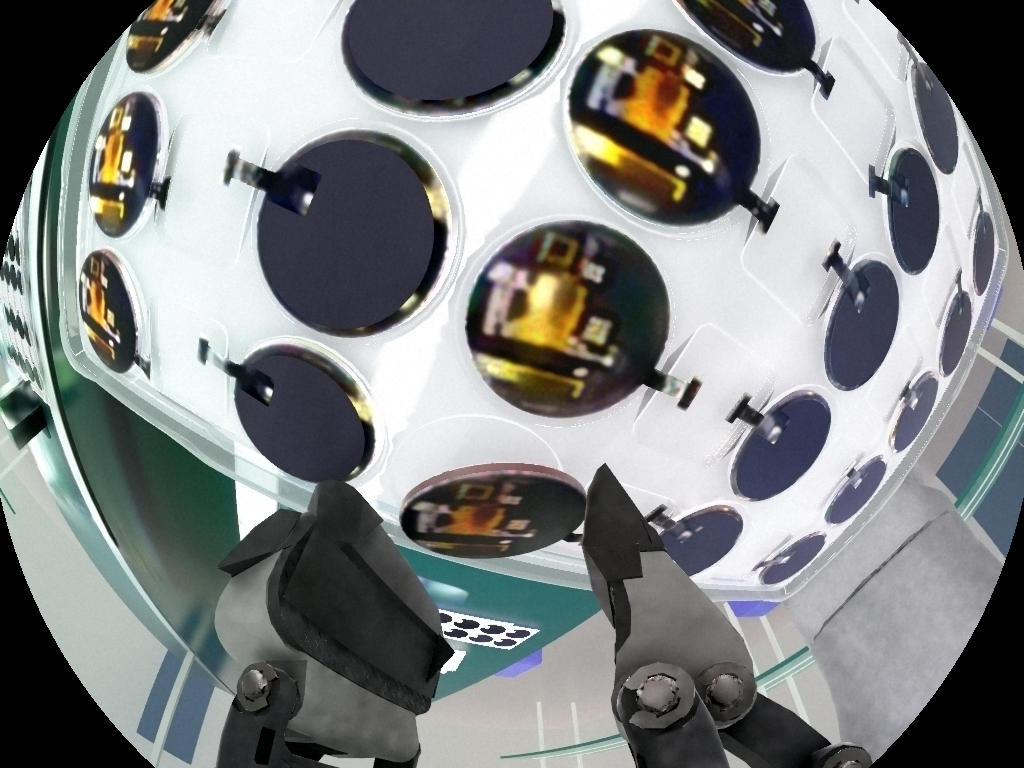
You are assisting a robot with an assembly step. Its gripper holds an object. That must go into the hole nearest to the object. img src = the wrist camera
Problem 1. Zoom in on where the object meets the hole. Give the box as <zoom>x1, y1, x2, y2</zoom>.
<zoom>350, 210, 740, 600</zoom>
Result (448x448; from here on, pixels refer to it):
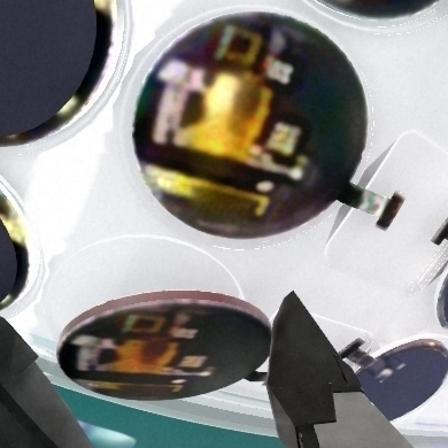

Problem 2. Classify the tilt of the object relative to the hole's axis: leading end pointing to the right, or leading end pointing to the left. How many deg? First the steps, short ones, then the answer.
Leading end at (165, 350)
10 mm back along its center line: (170, 393)
If it were straight, that would be at (165, 387)
The difference has a component of 5.4 px to the right
At about 5.06 px/mm, that's 5.4 / 5.06 = 1.1 mm
Its rear end leans asin(1.1 / 10) = 6° that way, so its leading end points to the left
=> 6 deg left

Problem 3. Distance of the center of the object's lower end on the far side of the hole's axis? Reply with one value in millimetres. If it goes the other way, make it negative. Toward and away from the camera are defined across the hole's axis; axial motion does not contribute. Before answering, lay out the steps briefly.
Leading end at (165, 350), hole at (144, 322)
Gap along the axis ≈ 12.2 mm
Pushed straight in, it lands at (166, 311)
Its miss has a component of 11.9 px nearer to the camera
Scale that way ≈ 2.98 px/mm
Offset = 11.9 / 2.98 = 4.0 mm
=> -4.0

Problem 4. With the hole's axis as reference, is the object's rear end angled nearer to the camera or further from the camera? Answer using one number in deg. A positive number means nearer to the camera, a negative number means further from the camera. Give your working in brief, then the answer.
Leading end at (165, 350)
10 mm back along its center line: (170, 393)
If it were straight, that would be at (165, 387)
The difference has a component of 6.7 px further from the camera
At about 2.87 px/mm, that's 6.7 / 2.87 = 2.3 mm
Its rear end leans asin(2.3 / 10) = 13° that way, so its leading end points nearer to the camera
=> -13

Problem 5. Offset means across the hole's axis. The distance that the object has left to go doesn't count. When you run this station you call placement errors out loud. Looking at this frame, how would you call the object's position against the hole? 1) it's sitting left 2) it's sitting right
2
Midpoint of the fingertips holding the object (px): (167, 351)
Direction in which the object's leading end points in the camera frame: [-0.12, -0.66, 0.74]
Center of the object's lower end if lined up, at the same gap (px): (141, 360)
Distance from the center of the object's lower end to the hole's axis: 6.4 mm
